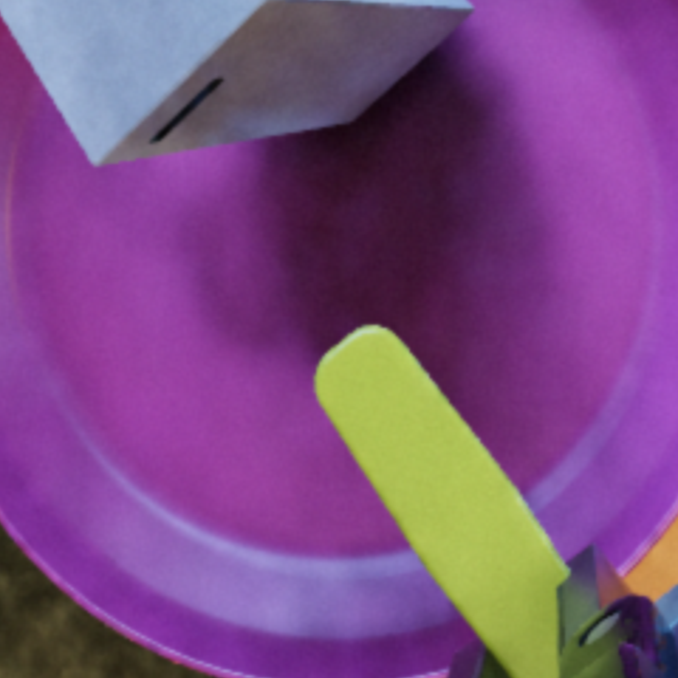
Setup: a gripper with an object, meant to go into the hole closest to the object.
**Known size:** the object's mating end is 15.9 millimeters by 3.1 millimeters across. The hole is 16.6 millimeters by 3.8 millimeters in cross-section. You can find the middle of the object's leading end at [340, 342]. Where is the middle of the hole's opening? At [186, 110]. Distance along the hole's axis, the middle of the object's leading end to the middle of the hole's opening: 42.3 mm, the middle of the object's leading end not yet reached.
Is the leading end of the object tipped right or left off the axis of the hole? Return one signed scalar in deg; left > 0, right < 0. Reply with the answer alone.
1
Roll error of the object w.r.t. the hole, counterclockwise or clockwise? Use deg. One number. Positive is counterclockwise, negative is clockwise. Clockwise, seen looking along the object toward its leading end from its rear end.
-21
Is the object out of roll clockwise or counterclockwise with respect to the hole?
Clockwise
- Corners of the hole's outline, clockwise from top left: [146, 143], [214, 78], [226, 77], [159, 141]
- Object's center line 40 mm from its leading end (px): [522, 604]
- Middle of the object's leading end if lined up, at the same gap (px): [341, 342]
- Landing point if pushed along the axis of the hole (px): [183, 108]
